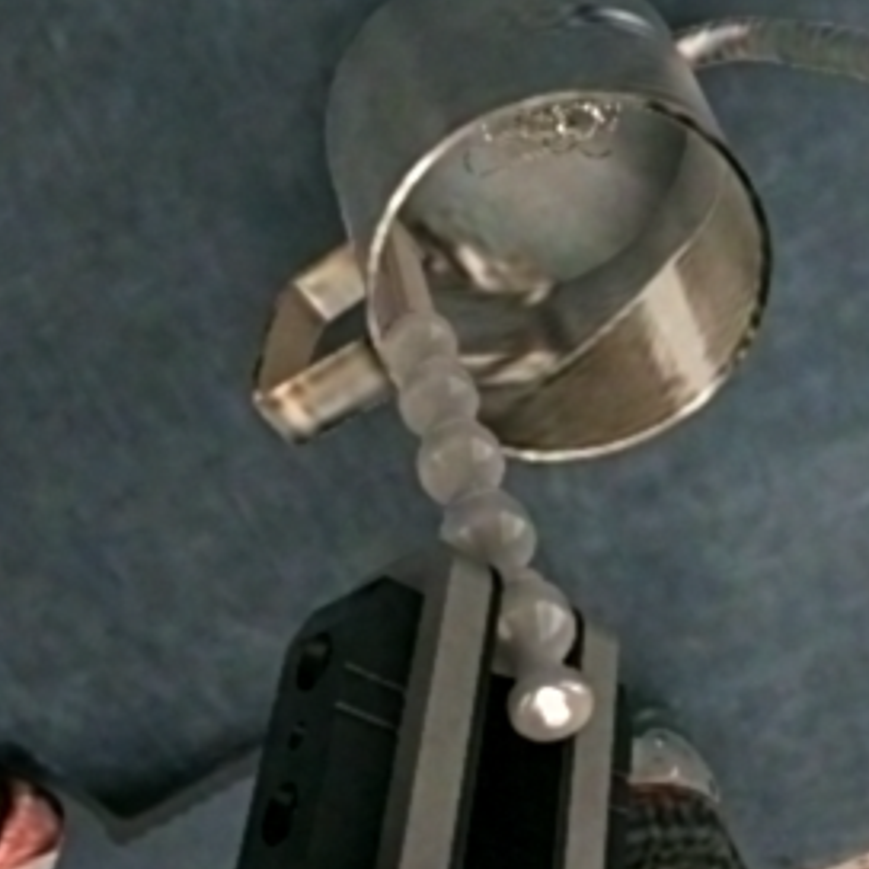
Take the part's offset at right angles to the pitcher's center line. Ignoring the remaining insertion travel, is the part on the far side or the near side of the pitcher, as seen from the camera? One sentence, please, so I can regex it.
It is on the far side.
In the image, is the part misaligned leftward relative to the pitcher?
Yes
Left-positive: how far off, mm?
24.9 mm
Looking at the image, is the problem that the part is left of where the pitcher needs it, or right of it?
It's left of it.
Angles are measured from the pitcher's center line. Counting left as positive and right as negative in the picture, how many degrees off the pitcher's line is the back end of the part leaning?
-6°
